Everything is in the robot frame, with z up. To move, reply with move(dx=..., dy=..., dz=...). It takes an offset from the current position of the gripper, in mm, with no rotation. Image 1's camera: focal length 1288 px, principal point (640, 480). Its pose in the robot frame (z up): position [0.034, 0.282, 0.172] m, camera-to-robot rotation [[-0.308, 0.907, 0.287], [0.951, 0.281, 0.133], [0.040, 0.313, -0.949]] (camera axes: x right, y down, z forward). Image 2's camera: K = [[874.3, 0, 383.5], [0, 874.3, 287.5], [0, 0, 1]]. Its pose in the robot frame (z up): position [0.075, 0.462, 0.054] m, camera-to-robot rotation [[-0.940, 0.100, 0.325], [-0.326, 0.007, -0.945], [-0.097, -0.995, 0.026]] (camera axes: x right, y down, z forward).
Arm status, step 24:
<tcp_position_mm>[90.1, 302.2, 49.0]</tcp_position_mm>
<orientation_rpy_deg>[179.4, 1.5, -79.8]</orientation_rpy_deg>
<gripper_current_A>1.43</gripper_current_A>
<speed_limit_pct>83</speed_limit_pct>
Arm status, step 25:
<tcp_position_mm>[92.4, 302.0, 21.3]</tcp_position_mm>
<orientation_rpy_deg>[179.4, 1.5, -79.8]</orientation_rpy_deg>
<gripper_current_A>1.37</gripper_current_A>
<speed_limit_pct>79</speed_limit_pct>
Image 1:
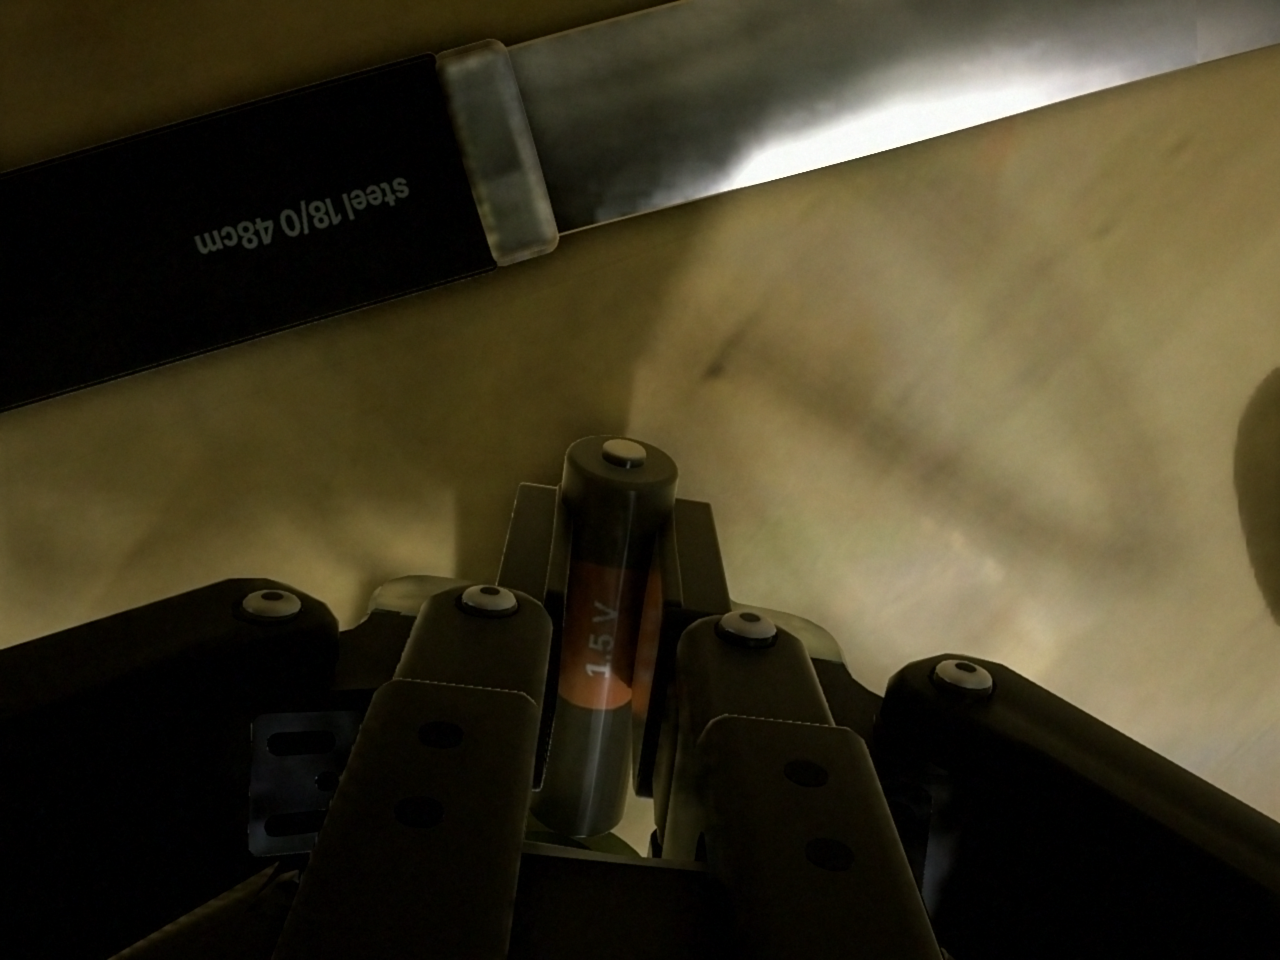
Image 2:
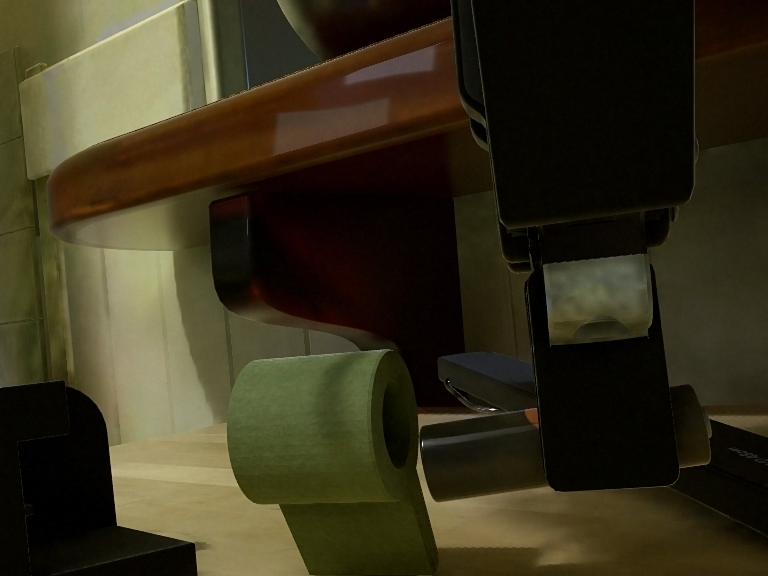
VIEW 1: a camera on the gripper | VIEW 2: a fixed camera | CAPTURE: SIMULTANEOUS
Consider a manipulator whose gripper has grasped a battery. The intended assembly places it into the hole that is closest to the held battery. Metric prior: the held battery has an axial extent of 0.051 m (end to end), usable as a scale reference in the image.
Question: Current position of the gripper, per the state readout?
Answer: [92.4, 302.0, 21.3]
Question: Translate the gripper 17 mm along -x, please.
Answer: move(dx=-17.0, dy=0.0, dz=0.0)
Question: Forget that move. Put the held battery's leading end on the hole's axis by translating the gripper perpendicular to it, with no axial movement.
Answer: move(dx=0.0, dy=-0.4, dz=7.7)
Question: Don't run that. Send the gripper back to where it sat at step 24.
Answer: move(dx=-2.3, dy=0.2, dz=27.7)
